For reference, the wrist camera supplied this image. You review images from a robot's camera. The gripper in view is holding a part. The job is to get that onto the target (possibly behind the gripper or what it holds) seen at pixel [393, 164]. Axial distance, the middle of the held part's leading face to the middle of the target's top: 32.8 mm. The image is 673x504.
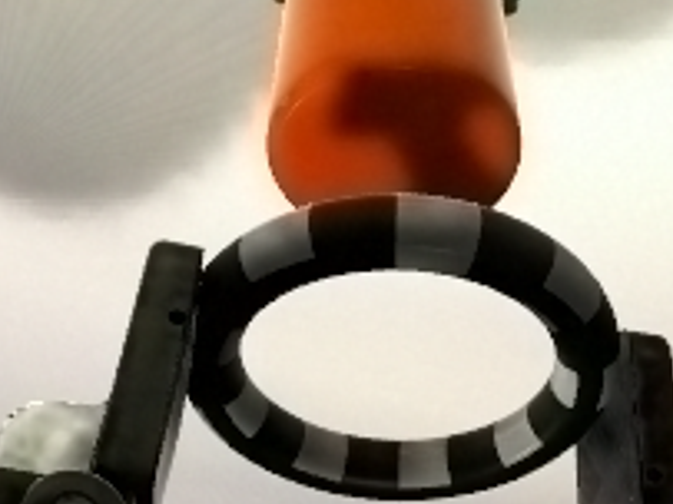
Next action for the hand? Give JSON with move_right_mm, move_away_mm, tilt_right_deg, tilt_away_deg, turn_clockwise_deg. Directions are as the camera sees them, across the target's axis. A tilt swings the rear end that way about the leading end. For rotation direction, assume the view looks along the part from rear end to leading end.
{"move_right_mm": -0.5, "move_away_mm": -1.9, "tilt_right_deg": 1, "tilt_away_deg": 1, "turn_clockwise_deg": 0}
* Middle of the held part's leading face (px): (398, 338)
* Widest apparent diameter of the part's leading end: 418 px
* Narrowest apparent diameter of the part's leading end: 268 px
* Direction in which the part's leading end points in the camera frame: [0.04, -0.64, 0.76]
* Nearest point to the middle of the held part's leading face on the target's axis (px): (394, 329)
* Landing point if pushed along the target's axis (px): (397, 173)
